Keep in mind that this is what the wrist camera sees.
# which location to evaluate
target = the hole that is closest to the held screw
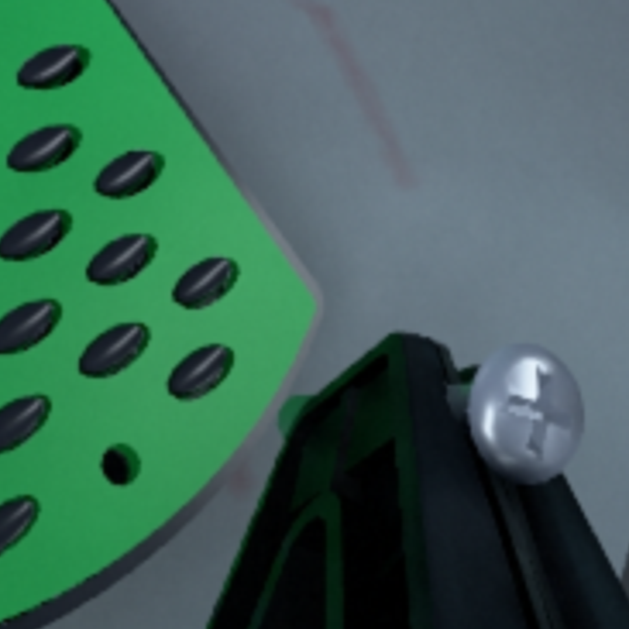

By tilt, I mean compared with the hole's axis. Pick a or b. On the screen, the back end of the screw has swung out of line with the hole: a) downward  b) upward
a
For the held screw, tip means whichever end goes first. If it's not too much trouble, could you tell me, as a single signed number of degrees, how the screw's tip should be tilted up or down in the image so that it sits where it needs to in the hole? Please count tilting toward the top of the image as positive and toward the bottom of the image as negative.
-9.2°
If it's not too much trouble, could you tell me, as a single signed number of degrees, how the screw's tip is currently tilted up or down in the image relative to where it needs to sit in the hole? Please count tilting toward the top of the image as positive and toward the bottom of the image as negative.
+9.2°
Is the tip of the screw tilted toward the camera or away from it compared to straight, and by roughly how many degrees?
Away from the camera, 3.8°
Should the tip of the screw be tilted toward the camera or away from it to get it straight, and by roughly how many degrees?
Toward the camera, 3.8°
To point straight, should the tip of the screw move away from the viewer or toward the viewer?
toward
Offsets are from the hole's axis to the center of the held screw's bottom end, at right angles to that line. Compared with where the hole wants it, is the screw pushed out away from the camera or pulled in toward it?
Pulled in
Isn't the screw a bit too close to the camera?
Yes
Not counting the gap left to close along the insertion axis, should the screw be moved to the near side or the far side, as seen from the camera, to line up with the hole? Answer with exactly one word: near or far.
far
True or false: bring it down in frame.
False
